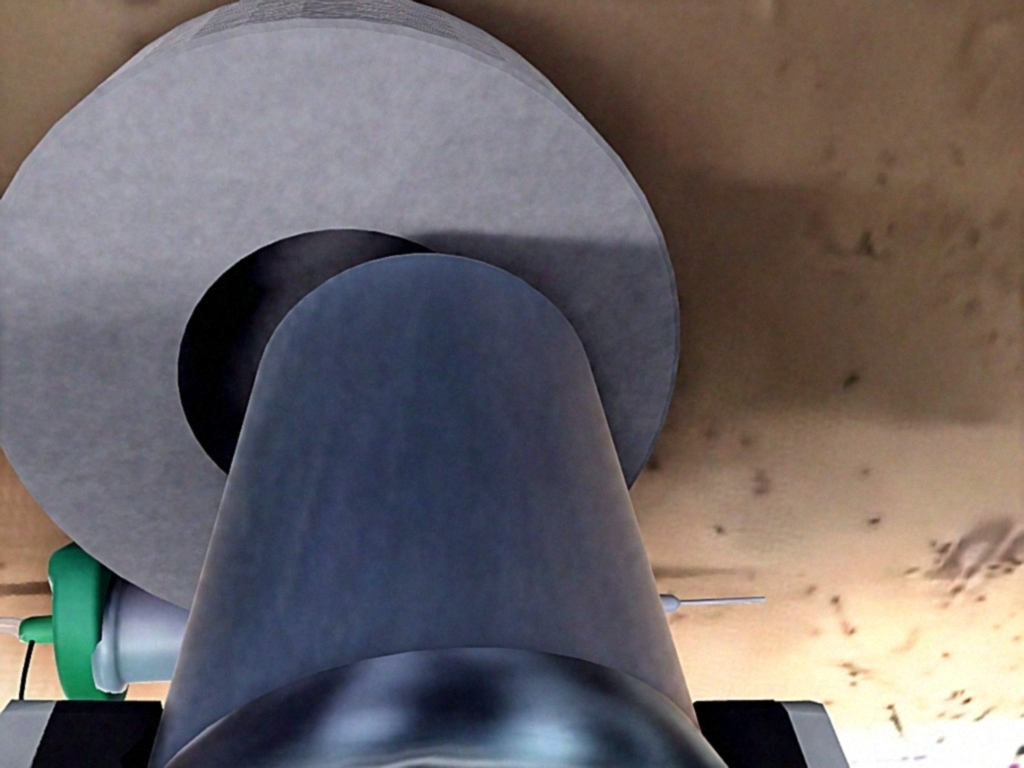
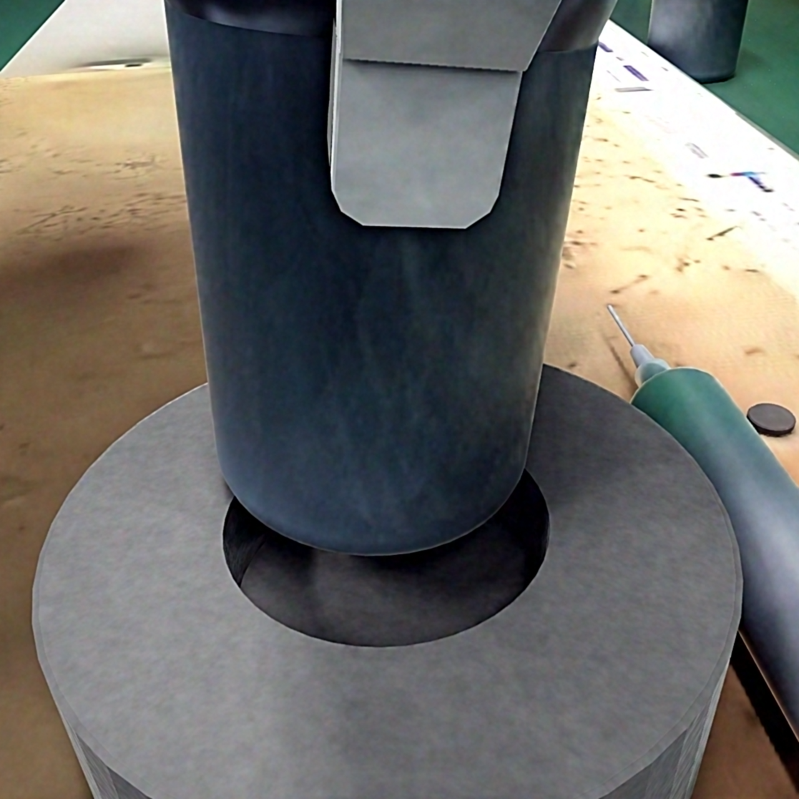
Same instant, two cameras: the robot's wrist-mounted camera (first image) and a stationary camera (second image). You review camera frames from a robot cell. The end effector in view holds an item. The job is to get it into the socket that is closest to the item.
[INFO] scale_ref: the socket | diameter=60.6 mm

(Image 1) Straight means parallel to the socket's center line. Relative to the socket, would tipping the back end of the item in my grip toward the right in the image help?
Yes
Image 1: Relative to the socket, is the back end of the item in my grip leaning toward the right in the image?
No
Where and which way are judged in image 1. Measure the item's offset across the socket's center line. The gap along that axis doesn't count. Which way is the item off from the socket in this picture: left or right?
right
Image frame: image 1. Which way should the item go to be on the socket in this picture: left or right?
left
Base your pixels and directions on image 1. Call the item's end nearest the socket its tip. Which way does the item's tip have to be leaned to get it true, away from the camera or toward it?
Away
